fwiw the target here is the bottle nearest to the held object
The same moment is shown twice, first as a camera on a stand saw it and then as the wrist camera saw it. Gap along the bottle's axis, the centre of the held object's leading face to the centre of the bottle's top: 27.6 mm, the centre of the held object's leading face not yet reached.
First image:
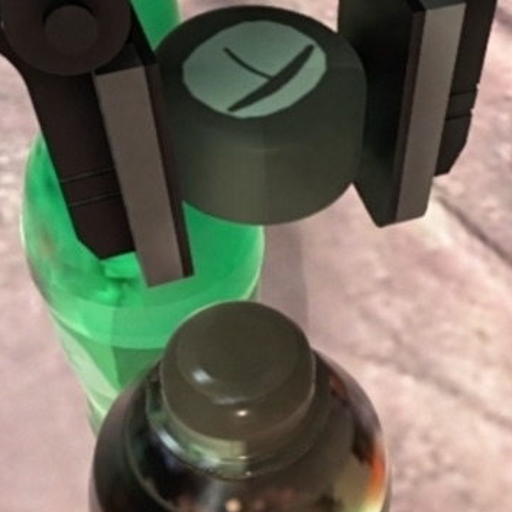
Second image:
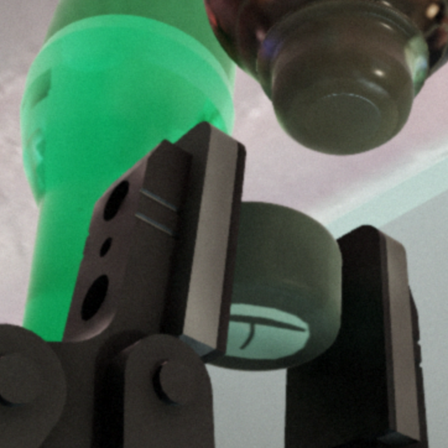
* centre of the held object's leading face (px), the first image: [258, 156]
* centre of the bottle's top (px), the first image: [236, 346]
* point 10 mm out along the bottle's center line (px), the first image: [233, 308]
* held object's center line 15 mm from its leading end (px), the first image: [254, 69]
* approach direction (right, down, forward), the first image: [-0.07, 0.51, 0.86]
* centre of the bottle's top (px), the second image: [341, 122]
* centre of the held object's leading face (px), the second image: [254, 252]
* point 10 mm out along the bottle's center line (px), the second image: [342, 163]
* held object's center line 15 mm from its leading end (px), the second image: [249, 331]
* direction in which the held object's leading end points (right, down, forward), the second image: [0.06, -0.81, 0.59]
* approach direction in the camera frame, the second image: [0.08, -0.81, 0.59]
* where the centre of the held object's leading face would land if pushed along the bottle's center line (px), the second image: [263, 130]
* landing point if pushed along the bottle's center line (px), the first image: [264, 280]

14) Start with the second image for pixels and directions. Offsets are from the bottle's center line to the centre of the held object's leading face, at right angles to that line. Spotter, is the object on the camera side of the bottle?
No

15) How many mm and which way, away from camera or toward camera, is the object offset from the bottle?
2.8 mm away from the camera.

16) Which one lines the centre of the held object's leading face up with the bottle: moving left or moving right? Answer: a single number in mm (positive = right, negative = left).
+14.3

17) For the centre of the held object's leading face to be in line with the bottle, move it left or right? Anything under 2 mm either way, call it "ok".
right

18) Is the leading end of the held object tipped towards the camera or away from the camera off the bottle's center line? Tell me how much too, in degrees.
0°

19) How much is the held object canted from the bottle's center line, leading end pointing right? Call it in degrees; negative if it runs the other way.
-1
